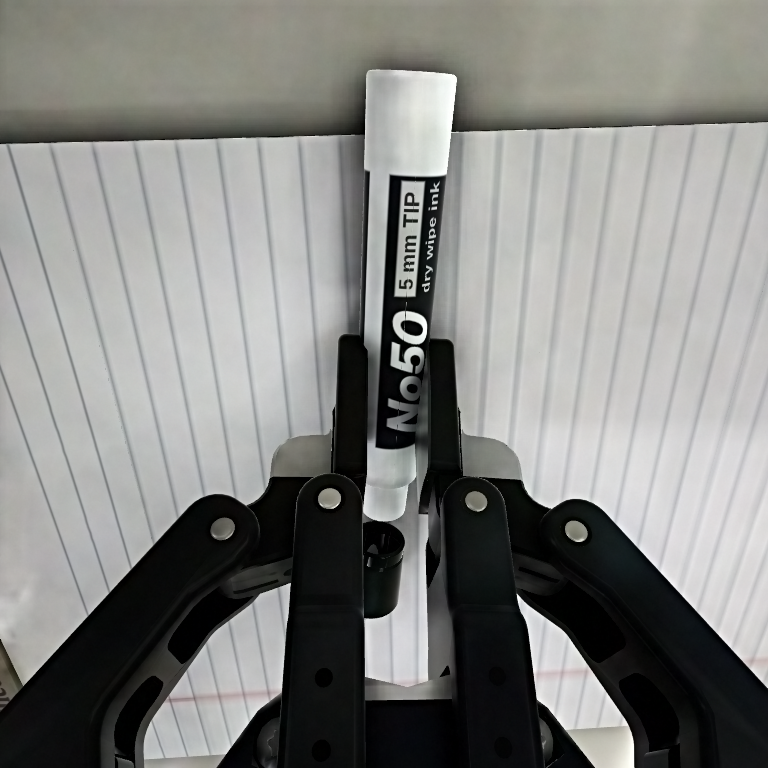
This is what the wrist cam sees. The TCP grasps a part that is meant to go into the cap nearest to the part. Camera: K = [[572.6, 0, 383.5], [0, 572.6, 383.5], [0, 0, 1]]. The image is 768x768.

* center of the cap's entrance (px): (378, 538)
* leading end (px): (383, 507)
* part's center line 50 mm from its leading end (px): (394, 339)
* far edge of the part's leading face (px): (385, 493)
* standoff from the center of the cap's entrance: 11 mm
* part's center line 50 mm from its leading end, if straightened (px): (410, 341)
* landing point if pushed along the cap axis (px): (378, 537)
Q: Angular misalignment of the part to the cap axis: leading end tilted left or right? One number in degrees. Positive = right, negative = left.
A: 4
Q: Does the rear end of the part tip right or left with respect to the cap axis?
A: left
